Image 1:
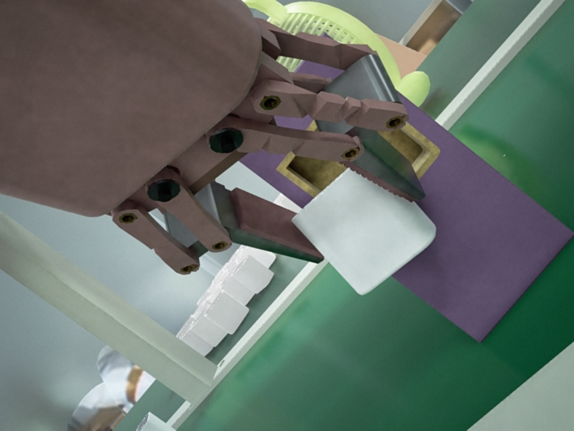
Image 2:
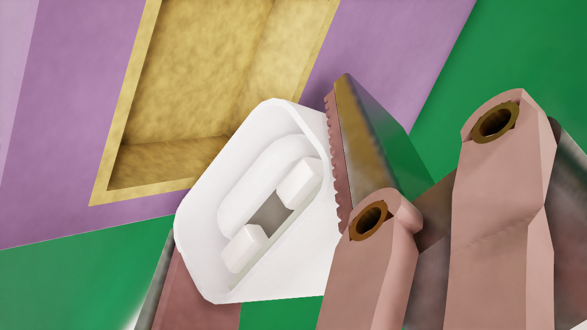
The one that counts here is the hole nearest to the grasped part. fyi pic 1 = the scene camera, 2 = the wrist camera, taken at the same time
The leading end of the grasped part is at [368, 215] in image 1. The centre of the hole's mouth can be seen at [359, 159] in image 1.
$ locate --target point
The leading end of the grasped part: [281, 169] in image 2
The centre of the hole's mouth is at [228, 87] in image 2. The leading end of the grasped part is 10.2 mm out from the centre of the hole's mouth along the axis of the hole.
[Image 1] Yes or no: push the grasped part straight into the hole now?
No. Tilt the grasped part's back end 15 deg to the right and 4 deg toward the top of the picture, pivoting on its leading end. Turn it 9 deg anticlockwise, as seen from its back end. Move the grasped part 3 mm to the left and 25 mm toward the top of the picture. Then push it straight in.

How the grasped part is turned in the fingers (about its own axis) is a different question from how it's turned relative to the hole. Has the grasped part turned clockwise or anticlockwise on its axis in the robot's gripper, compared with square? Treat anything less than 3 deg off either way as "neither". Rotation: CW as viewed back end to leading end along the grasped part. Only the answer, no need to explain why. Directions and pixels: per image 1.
Anticlockwise
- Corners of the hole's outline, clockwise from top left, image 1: [349, 84], [433, 151], [368, 231], [285, 168]
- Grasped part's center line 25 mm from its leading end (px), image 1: [360, 230]
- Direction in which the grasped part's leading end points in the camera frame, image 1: [0.26, -0.24, 0.94]
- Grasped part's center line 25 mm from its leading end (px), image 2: [334, 246]
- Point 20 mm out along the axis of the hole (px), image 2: [290, 131]
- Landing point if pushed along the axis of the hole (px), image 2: [254, 148]
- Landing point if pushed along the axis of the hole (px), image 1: [365, 211]
